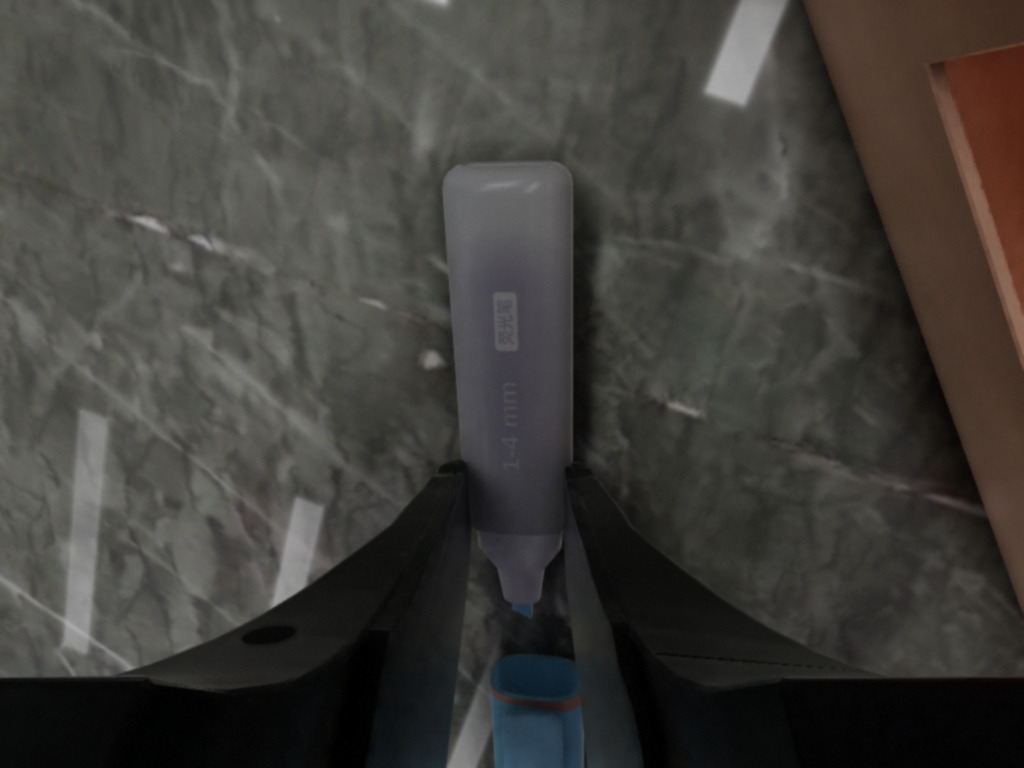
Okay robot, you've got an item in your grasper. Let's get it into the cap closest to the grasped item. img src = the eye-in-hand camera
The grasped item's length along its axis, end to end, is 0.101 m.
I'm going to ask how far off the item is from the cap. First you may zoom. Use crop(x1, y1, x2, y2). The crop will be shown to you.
crop(420, 470, 710, 760)
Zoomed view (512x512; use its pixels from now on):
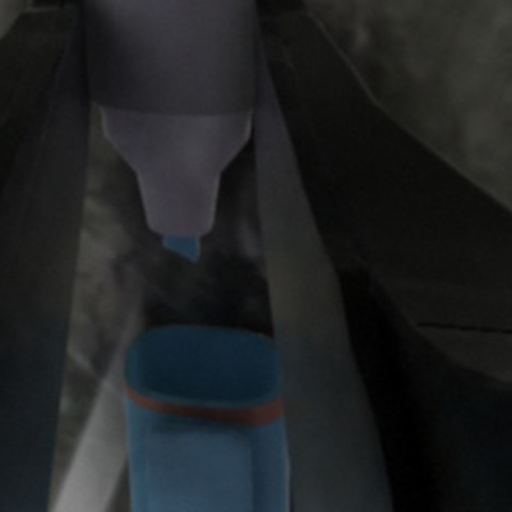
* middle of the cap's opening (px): [206, 364]
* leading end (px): [188, 257]
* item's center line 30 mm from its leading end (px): [182, 65]
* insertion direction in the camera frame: [0.04, 0.94, 0.34]
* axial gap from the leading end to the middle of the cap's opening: 20.8 mm
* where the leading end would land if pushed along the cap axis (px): [193, 381]
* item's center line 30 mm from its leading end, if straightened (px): [181, 57]
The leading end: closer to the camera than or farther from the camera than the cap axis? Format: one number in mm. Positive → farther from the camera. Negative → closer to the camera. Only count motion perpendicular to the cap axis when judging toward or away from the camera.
-3.1
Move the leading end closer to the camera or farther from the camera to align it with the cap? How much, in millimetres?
farther, 3.1 mm
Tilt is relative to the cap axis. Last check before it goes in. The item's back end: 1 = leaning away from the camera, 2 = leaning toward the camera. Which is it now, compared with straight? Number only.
2
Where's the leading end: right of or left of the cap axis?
left
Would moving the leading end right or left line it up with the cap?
right
